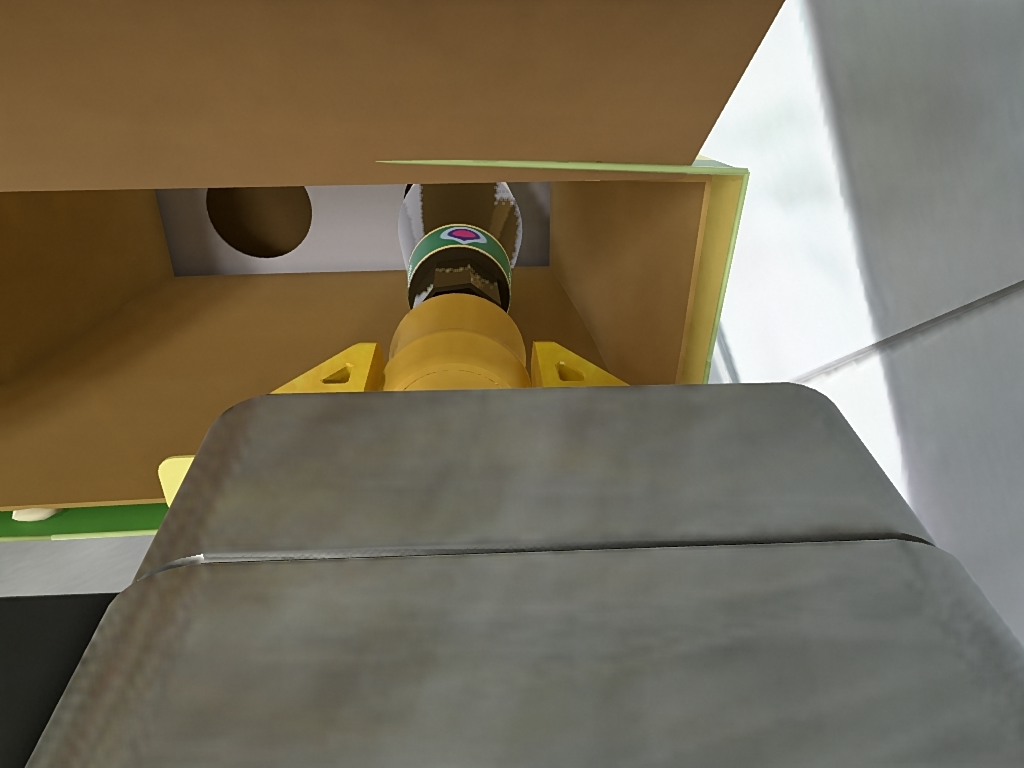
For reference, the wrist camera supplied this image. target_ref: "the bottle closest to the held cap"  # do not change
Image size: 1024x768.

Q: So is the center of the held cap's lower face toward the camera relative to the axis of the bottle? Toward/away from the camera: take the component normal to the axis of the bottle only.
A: yes
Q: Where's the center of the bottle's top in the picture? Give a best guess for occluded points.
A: (458, 328)
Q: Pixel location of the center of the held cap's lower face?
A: (458, 356)
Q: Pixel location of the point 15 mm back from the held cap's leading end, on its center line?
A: (456, 384)
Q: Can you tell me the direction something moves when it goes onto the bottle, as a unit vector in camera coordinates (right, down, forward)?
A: [-0.07, -0.42, 0.90]
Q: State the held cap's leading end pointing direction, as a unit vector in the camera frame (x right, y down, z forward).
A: [-0.05, -0.47, 0.88]
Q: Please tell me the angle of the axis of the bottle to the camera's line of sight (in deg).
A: 20°
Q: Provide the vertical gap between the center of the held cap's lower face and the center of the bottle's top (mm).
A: 26.3 mm
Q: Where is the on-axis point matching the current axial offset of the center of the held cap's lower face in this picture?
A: (458, 363)
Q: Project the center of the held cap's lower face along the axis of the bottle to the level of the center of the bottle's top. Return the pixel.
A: (459, 321)
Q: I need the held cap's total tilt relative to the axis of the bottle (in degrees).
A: 3°
